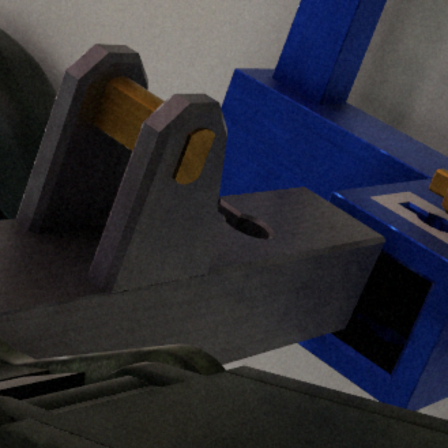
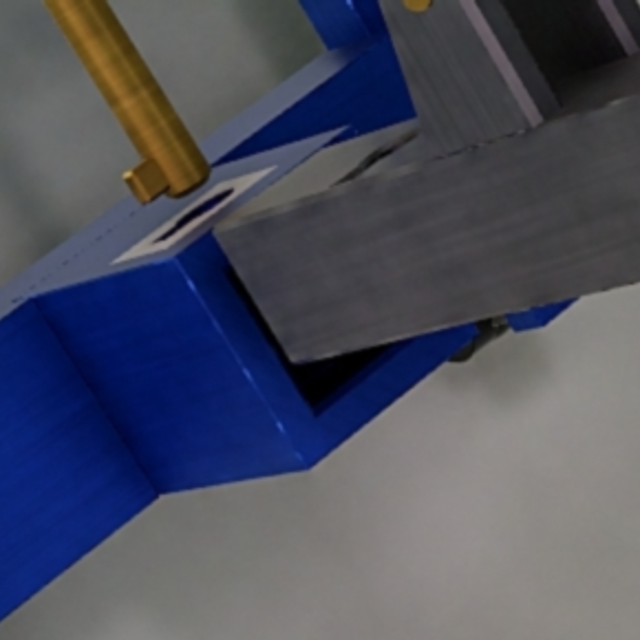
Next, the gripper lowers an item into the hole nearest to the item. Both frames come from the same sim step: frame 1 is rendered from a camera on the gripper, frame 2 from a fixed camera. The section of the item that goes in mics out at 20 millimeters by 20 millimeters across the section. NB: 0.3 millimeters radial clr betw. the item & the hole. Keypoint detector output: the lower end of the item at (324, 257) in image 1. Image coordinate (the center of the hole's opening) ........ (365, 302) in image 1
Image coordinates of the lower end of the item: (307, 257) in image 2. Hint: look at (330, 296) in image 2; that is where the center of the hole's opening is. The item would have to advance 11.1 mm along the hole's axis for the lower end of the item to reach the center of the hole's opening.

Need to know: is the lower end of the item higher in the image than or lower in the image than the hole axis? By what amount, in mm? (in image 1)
10.1 mm higher

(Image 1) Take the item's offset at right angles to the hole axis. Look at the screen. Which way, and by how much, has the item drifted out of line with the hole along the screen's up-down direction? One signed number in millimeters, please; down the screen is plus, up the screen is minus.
-10.1 mm

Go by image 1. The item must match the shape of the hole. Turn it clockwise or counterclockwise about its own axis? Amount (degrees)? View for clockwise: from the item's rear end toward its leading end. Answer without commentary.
1 deg counterclockwise

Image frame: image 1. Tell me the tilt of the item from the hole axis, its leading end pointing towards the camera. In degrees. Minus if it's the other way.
-1

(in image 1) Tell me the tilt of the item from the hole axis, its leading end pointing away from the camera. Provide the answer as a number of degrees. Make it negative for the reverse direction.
1
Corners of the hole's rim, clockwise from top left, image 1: (343, 227), (432, 283), (389, 379), (304, 320)
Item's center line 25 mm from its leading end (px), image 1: (245, 273)
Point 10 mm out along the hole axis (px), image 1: (337, 310)
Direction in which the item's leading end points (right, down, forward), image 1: [0.64, -0.06, 0.76]
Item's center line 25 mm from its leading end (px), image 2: (412, 226)
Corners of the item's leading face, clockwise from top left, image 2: (206, 229), (322, 146), (404, 283), (291, 368)
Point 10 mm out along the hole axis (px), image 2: (370, 286)
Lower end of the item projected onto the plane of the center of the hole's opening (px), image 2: (263, 268)
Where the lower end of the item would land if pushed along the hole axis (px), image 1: (356, 250)

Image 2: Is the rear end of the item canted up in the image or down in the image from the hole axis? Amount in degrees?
1 deg up
